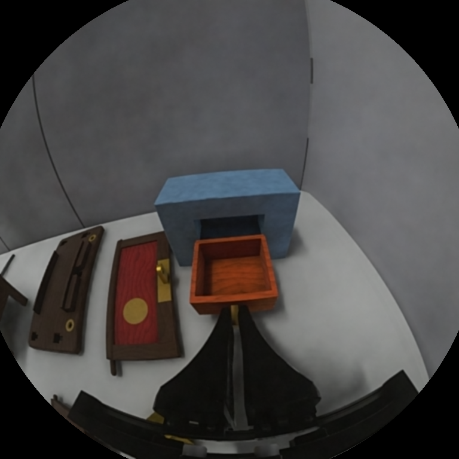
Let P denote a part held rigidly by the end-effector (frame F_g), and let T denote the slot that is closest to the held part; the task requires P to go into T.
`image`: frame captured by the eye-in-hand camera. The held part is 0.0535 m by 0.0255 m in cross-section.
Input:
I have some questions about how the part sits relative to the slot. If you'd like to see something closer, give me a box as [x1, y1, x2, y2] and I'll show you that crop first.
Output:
[140, 180, 340, 380]
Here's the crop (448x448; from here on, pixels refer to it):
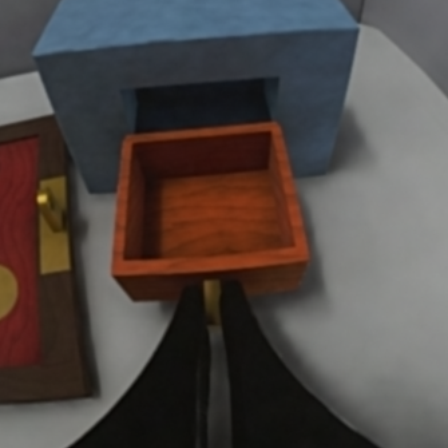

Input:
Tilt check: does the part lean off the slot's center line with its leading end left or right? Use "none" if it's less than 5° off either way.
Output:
none

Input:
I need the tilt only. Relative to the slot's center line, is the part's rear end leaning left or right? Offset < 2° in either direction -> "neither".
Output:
neither

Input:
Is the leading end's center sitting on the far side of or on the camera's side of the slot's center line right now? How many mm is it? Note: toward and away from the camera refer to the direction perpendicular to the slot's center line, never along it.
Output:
Far side, 11 mm

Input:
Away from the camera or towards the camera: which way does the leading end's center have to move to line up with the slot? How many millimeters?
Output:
Towards, 11 mm

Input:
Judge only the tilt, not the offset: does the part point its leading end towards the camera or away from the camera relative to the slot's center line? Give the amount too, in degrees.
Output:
Towards, 3.4°

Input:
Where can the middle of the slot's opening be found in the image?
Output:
[201, 112]

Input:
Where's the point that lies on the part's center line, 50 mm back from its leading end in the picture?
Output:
[212, 282]

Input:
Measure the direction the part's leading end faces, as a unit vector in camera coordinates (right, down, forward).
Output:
[-0.05, -0.71, 0.70]

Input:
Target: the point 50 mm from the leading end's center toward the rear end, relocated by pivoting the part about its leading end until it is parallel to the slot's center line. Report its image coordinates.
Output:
[213, 278]

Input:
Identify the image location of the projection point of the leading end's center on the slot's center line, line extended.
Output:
[203, 129]

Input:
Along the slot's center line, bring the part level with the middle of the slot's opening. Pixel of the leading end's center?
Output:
[202, 133]
